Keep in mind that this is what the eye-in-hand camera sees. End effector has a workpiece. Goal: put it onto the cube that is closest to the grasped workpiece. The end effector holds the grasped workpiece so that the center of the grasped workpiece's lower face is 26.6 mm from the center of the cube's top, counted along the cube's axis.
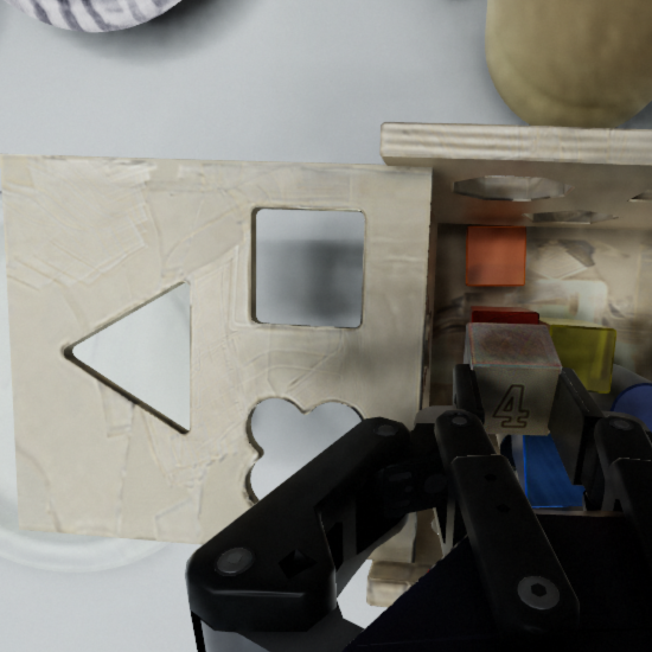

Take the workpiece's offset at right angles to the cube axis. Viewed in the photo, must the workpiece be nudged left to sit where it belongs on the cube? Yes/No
No

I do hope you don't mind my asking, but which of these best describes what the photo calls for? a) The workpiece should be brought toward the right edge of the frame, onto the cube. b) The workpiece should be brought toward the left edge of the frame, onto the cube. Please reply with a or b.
a

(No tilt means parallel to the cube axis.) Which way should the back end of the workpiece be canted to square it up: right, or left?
It should be canted left.

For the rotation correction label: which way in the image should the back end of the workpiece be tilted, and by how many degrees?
Left, 3°

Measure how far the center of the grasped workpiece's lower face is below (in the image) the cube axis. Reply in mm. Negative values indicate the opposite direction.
1.3

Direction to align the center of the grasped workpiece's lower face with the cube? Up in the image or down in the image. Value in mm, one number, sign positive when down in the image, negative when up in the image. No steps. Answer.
-1.3

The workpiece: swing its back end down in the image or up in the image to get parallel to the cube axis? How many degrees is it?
Up, 26°

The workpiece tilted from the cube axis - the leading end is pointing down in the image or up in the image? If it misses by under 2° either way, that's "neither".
Up

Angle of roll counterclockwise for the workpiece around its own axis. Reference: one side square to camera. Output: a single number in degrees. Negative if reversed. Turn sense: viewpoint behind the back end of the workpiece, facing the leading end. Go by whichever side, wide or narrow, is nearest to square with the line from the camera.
-16
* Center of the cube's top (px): (504, 344)
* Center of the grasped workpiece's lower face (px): (502, 356)
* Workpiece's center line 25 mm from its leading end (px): (511, 397)
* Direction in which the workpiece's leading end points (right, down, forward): [0.01, -0.54, 0.84]
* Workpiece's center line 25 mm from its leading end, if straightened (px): (508, 366)
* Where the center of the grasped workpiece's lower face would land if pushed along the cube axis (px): (497, 347)
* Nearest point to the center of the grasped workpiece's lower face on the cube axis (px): (509, 352)
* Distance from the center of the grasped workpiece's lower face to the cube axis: 3.1 mm
